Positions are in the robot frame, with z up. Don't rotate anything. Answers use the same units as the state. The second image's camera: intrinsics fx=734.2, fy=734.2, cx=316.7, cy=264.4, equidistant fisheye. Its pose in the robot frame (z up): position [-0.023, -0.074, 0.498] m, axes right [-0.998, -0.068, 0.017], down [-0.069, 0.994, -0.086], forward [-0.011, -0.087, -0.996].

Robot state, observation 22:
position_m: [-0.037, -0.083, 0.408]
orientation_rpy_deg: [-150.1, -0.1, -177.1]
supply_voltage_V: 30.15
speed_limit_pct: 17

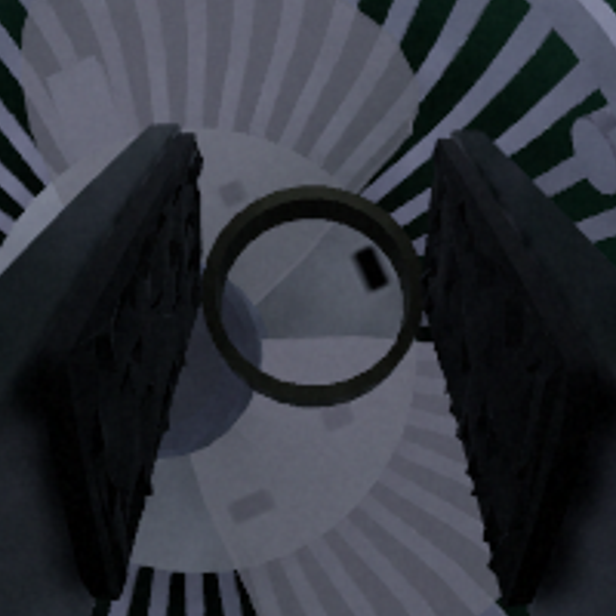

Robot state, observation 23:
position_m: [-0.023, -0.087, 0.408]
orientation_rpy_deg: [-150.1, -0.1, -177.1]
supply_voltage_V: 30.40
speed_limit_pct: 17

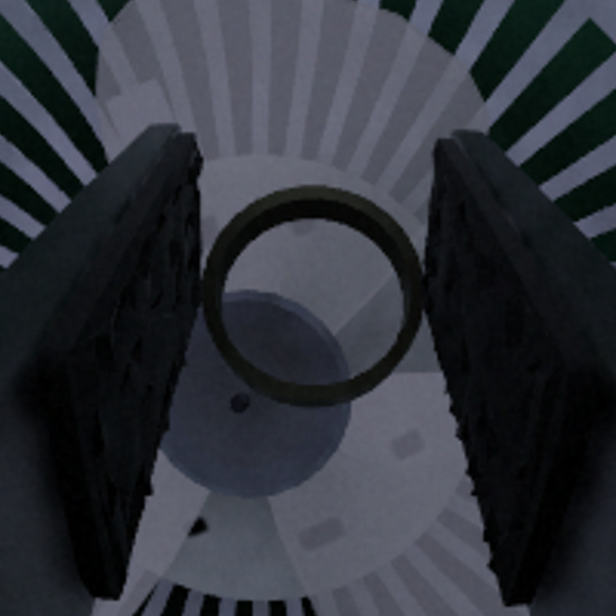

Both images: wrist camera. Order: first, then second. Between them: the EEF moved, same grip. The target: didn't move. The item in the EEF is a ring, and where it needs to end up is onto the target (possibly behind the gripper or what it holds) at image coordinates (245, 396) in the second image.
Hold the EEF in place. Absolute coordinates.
[-0.023, -0.087, 0.408]
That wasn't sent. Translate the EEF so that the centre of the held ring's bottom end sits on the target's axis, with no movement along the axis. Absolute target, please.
[-0.015, -0.073, 0.408]
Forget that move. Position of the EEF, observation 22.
[-0.037, -0.083, 0.408]
